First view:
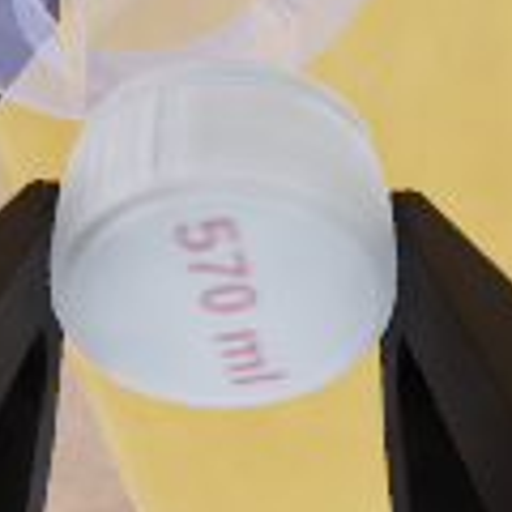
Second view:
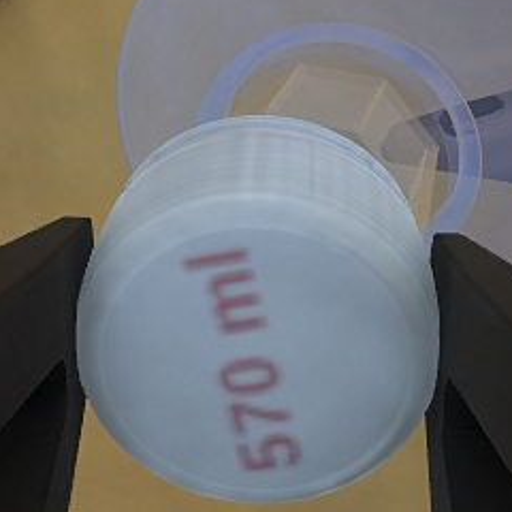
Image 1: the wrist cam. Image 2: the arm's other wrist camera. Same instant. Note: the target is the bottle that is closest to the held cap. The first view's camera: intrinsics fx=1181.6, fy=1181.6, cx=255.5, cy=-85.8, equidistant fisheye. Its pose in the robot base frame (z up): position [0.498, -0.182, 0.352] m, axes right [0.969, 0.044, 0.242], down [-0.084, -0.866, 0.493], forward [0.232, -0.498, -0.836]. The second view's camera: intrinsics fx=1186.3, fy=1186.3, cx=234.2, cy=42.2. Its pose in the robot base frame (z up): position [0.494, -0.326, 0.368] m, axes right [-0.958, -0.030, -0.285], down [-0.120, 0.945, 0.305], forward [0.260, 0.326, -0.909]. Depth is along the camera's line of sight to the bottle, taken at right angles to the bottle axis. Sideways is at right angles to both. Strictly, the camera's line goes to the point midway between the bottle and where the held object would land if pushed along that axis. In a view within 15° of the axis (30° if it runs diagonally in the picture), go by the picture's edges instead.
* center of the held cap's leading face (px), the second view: (262, 255)
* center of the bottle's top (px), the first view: (188, 67)
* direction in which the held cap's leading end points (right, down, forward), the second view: [0.06, -0.35, 0.94]
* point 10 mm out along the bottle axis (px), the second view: (282, 257)
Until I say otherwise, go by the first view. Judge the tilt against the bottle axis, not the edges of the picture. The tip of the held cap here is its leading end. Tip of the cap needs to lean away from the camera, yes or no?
No
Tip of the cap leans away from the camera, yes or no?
Yes
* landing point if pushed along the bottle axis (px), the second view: (298, 191)
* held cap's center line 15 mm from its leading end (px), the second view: (256, 340)
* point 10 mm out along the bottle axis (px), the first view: (206, 123)
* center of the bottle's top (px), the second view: (303, 216)
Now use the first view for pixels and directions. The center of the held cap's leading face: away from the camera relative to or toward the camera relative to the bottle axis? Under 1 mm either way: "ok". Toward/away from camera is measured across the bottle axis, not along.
away
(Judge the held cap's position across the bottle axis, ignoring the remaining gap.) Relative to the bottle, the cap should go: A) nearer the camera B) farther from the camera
A
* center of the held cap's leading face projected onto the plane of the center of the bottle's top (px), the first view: (194, 87)
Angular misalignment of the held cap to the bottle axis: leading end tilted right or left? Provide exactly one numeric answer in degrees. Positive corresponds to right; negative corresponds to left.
12
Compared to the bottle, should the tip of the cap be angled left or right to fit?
Left.
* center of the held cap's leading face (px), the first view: (224, 178)
